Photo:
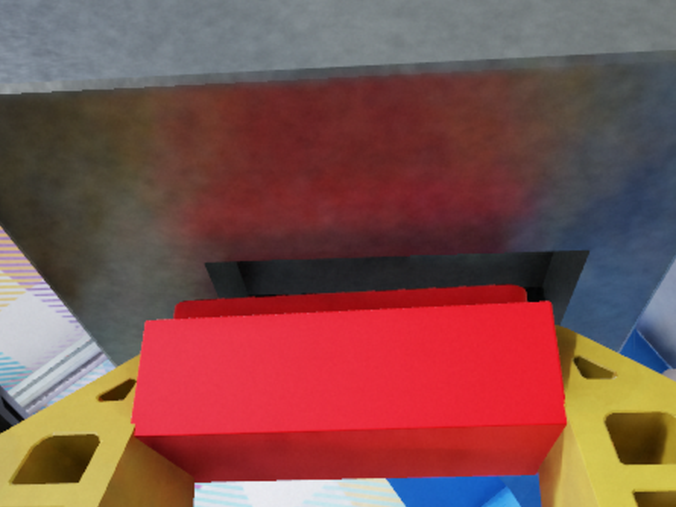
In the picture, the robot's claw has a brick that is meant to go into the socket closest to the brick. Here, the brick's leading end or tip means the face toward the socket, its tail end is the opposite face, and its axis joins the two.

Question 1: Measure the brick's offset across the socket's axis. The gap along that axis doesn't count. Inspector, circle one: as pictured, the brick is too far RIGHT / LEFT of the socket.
Left
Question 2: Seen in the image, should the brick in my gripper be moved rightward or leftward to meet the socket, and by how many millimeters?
Rightward, 8 mm
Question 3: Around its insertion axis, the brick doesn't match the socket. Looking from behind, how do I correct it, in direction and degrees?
Clockwise by 2°
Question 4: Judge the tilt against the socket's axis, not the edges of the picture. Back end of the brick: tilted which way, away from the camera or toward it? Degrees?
Away from the camera, 5°
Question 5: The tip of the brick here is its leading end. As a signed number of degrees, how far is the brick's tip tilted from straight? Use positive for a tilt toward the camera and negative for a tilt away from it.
+5°
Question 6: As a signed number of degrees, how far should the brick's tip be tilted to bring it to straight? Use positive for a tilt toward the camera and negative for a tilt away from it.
-5°
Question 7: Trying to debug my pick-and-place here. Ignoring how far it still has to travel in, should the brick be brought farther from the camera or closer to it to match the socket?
Farther
